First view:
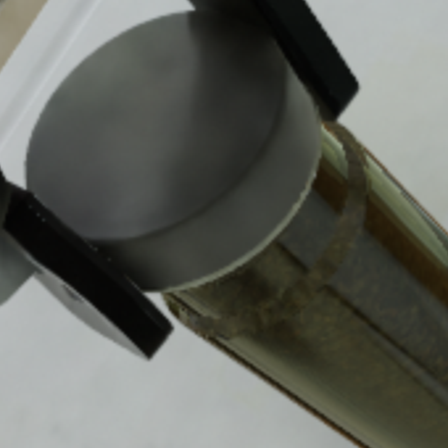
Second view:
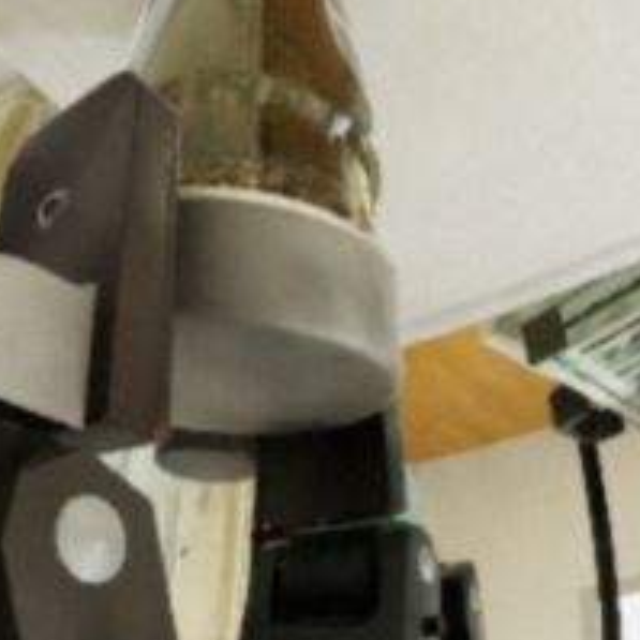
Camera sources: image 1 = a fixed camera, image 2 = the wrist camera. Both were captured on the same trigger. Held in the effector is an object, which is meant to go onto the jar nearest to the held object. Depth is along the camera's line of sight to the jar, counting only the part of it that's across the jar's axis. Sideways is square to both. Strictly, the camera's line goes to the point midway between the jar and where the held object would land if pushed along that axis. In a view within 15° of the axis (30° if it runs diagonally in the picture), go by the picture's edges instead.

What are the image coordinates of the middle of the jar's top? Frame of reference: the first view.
[214, 184]
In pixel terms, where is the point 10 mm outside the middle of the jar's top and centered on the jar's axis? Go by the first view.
[177, 152]
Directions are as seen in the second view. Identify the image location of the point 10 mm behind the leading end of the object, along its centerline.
[214, 364]
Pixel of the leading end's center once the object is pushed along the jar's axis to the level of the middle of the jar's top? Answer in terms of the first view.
[212, 189]
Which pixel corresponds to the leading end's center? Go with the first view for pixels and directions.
[191, 172]
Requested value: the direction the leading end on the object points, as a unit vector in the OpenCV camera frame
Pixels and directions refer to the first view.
[0.33, 0.49, 0.81]
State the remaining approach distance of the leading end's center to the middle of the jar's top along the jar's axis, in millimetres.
5.6 mm
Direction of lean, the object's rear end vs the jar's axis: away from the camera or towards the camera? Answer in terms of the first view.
towards
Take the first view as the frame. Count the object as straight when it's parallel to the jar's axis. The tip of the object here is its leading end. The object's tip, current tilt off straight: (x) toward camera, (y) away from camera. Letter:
y
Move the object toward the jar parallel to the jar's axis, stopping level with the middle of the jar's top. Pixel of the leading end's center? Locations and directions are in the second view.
[224, 256]
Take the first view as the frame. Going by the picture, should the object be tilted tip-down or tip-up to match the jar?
tip-up
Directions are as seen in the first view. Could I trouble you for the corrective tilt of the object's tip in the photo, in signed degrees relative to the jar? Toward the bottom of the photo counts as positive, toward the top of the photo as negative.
-8°
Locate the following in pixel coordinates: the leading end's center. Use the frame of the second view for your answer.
[221, 290]
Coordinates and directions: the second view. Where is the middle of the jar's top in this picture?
[230, 260]
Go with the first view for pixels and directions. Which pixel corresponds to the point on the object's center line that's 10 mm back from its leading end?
[161, 134]
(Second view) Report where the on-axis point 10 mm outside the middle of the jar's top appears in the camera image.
[225, 322]
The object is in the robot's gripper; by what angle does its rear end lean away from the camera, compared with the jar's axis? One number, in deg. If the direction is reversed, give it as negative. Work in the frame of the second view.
10
